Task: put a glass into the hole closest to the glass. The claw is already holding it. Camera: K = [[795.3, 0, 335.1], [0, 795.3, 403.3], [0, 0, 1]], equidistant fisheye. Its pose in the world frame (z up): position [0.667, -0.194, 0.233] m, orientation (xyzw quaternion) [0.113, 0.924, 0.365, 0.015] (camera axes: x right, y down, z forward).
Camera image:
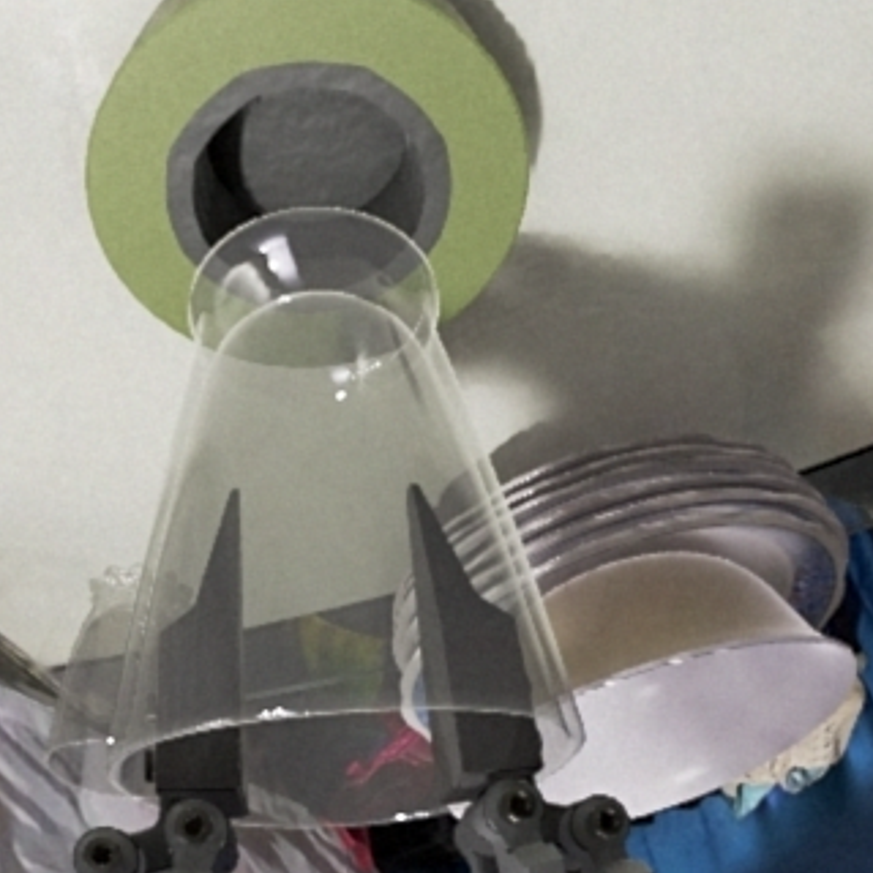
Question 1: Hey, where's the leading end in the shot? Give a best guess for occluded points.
(313, 302)

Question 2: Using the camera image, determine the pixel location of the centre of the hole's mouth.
(308, 196)

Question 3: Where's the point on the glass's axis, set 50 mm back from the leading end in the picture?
(325, 479)

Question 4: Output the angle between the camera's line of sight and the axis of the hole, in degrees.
28 deg

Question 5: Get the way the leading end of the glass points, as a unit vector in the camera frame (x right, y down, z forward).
[-0.07, -0.76, 0.65]

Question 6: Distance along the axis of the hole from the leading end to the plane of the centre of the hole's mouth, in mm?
31 mm

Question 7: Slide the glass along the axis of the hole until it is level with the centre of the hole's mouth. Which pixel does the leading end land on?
(309, 234)

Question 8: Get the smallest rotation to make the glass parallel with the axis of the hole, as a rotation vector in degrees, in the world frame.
[7, -1, 0]

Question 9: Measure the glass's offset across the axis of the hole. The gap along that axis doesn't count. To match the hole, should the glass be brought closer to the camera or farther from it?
Closer

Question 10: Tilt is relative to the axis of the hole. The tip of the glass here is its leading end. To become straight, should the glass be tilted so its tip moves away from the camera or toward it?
It should be tilted so its tip moves away from the camera.

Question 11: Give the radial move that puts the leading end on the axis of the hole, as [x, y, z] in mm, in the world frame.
[-2.6, -11.2, 0.0]

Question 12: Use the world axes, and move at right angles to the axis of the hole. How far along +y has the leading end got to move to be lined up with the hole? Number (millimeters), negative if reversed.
-11
